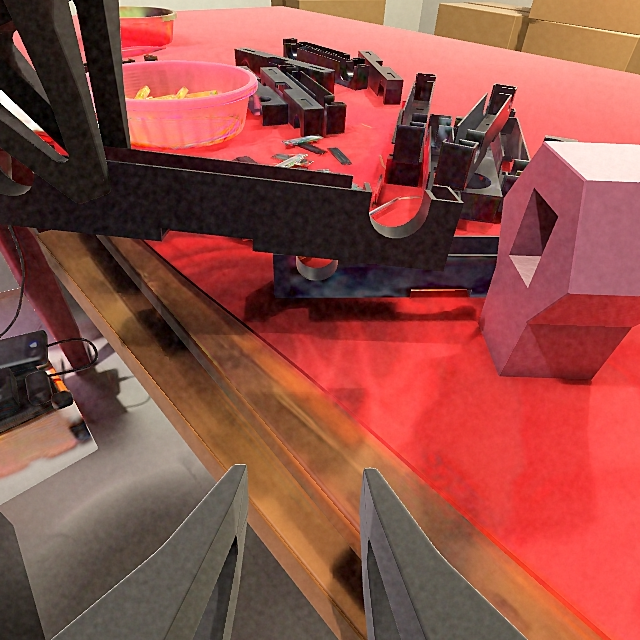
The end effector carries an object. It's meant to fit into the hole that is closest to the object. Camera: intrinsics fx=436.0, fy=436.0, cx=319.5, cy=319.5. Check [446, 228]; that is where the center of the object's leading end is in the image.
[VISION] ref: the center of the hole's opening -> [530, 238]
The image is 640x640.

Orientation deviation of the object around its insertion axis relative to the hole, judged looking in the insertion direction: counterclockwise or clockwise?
counterclockwise

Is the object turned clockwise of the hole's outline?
No.

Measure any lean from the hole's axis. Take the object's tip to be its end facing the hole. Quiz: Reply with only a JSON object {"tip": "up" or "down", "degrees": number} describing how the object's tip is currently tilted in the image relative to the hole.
{"tip": "down", "degrees": 4.1}

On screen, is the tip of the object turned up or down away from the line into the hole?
down

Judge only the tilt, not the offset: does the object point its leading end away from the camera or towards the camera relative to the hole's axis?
Away

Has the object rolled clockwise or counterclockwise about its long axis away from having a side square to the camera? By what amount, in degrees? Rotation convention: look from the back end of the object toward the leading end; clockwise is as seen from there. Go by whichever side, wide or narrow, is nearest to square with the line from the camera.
Clockwise, 19.3°

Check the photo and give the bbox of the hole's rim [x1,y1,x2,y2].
[508, 187, 558, 288]

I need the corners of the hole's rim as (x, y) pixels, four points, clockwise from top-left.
[534, 187], [558, 216], [527, 288], [508, 255]

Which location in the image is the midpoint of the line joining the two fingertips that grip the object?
[108, 188]

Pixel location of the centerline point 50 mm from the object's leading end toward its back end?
[326, 215]

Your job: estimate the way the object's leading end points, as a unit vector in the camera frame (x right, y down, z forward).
[0.99, 0.10, 0.07]

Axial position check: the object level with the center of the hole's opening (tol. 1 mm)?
No

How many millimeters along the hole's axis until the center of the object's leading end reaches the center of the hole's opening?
36 mm

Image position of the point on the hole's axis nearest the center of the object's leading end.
[445, 234]

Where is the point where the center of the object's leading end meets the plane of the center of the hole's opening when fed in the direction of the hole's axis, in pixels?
[532, 232]
